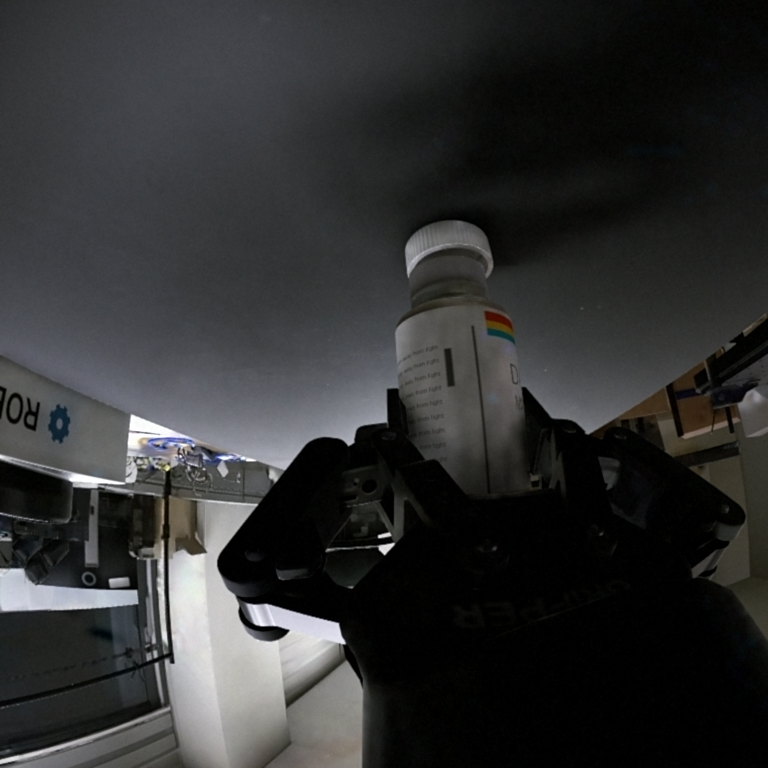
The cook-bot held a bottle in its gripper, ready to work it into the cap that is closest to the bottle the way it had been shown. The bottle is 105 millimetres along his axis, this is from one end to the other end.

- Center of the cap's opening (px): (450, 271)
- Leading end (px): (446, 276)
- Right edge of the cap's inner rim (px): (488, 265)
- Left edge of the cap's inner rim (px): (412, 276)
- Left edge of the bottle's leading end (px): (409, 281)
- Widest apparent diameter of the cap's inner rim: 76 px
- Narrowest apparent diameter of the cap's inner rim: 43 px
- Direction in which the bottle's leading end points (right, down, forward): [-0.05, -0.97, 0.25]
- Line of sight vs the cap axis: 56 degrees
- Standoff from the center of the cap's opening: 3 mm
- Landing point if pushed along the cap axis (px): (446, 271)
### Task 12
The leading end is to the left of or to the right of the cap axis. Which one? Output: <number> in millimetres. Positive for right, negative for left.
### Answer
-2
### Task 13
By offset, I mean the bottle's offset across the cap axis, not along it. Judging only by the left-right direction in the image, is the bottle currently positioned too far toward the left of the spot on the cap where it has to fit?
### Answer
Yes
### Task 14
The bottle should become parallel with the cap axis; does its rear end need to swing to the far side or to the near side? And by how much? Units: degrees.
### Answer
4 degrees to the near side
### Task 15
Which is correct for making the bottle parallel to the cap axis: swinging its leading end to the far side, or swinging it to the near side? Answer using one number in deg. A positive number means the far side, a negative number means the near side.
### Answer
4
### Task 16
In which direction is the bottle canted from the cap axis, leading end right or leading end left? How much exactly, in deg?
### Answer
1 degree right
